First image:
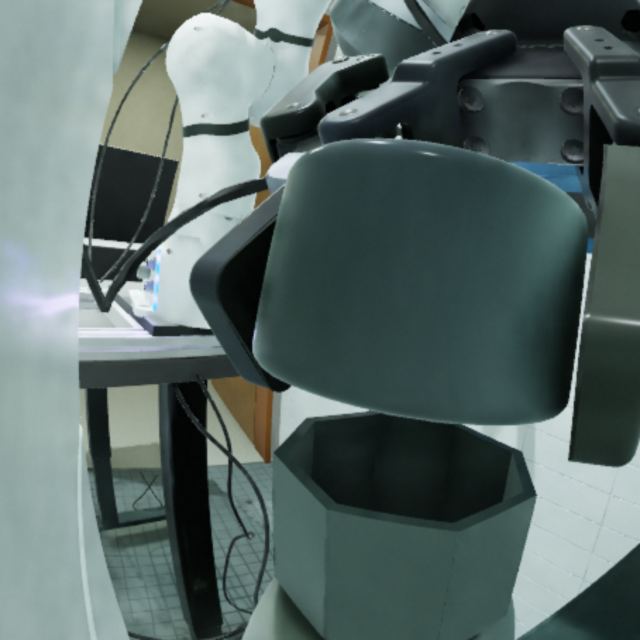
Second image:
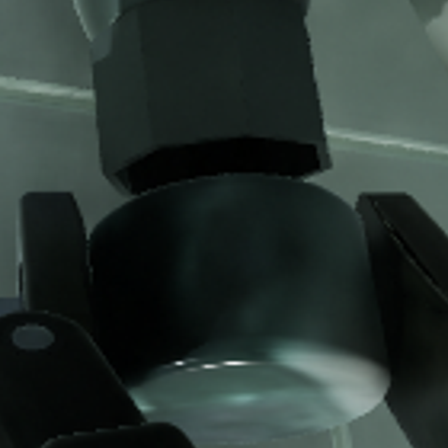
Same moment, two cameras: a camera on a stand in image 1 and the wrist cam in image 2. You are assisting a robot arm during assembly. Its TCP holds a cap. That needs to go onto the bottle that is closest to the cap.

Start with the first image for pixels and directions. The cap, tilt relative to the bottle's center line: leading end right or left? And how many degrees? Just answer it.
Left, 1.3 deg
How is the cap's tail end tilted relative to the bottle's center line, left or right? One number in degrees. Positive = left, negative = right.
-1.3
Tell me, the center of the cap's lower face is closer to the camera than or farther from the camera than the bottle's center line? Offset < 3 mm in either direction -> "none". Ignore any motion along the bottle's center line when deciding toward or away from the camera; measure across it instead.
none
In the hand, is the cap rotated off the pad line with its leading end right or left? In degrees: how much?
Left, 0.5 deg
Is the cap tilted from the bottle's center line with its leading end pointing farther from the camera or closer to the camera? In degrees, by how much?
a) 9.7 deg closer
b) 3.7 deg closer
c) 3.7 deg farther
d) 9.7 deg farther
a
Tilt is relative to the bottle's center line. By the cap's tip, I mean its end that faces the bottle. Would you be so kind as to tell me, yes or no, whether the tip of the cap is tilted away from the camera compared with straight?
No
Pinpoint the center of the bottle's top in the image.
[409, 457]
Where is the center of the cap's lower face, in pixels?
[409, 393]
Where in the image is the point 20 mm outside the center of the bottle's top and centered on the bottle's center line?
[432, 293]
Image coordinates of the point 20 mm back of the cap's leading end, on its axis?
[437, 225]
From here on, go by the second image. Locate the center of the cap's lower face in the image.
[219, 230]
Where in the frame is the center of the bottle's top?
[219, 171]
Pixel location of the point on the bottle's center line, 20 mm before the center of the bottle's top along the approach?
[240, 321]
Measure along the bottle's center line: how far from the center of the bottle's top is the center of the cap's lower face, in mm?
8.0 mm
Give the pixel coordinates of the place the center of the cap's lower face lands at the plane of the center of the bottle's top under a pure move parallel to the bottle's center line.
[211, 171]
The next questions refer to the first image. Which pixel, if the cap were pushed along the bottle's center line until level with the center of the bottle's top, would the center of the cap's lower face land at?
[401, 455]
